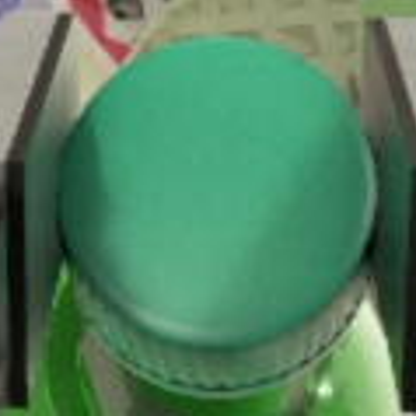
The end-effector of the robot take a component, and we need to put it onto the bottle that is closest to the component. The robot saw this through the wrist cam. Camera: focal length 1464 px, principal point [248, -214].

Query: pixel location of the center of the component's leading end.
[221, 235]
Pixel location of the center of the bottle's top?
[223, 314]
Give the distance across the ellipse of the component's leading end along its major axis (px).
310 px
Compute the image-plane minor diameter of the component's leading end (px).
304 px
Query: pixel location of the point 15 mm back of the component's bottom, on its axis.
[217, 184]
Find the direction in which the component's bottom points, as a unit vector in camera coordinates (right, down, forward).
[0.01, 0.57, 0.82]
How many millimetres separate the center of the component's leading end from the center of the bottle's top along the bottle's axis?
8 mm
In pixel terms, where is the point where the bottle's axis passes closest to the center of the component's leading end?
[241, 288]
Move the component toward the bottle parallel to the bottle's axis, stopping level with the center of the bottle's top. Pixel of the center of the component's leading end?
[203, 262]
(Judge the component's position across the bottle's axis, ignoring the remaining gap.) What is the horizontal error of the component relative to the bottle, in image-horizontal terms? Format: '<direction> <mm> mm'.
left 2 mm
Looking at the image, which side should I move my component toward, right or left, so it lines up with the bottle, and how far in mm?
Right, 2 mm
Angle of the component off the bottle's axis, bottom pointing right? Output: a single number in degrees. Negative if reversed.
14
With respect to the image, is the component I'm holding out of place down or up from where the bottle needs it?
up
